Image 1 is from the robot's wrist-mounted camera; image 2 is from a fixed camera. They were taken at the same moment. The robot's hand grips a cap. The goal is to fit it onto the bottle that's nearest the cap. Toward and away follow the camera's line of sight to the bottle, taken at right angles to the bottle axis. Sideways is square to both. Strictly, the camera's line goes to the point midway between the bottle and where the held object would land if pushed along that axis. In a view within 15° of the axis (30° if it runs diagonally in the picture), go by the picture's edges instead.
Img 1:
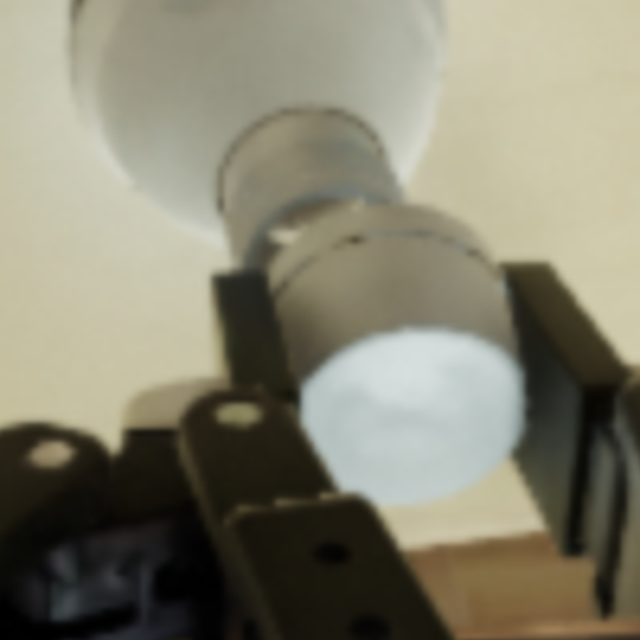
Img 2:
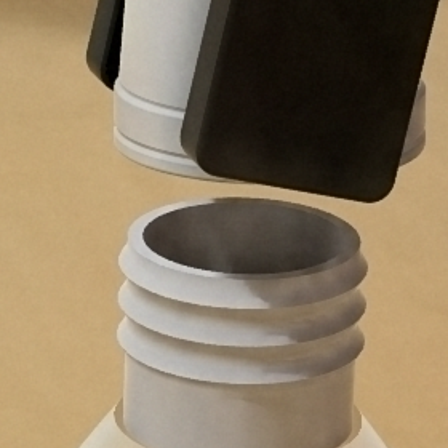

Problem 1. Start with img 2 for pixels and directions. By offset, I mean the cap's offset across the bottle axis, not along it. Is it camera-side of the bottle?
Yes.

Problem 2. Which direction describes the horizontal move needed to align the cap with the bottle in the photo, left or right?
Left

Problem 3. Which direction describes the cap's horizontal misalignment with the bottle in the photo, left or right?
Right

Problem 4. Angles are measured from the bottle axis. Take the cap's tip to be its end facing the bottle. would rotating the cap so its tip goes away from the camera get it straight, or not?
yes

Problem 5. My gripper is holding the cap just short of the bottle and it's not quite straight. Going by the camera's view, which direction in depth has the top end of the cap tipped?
Away from the camera
